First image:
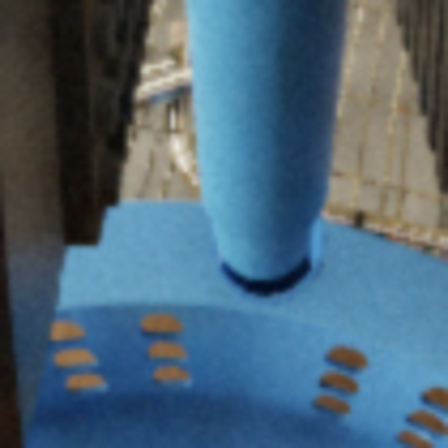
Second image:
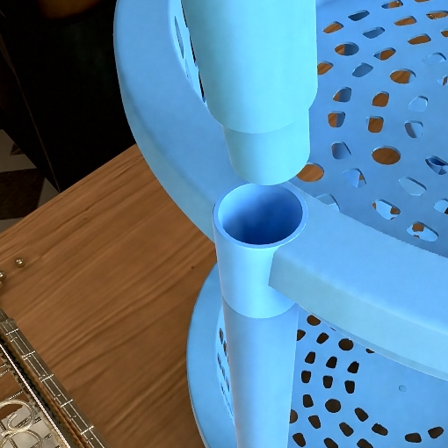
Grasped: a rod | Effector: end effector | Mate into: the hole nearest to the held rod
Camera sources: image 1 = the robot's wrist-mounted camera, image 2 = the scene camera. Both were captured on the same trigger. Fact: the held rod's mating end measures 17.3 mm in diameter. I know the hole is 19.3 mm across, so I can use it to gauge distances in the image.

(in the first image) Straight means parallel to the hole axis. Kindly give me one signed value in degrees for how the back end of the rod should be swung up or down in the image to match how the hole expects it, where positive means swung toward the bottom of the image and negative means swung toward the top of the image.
+9°

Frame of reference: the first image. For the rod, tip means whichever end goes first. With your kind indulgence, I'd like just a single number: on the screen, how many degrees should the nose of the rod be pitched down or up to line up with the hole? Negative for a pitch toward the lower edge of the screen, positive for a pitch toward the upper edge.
+9°

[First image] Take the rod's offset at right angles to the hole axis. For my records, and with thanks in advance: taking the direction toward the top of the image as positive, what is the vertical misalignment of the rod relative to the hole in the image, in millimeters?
-2.7 mm

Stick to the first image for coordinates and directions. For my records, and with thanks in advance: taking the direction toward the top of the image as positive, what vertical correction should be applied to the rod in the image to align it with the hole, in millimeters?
+2.7 mm
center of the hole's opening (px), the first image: (267, 239)
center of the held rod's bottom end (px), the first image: (263, 231)
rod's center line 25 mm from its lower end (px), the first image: (265, 161)
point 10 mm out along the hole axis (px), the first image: (268, 225)
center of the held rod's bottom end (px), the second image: (269, 154)
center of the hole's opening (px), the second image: (260, 212)
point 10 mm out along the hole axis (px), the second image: (259, 181)
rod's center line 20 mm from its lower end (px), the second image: (260, 84)
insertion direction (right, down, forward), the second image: [0.08, 0.57, 0.82]
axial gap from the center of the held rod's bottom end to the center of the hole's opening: 16.2 mm
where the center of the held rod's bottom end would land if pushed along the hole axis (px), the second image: (269, 206)
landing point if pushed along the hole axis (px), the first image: (263, 254)

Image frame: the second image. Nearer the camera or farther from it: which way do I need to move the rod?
Nearer the camera.

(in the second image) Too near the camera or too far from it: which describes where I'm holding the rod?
Too far from it.
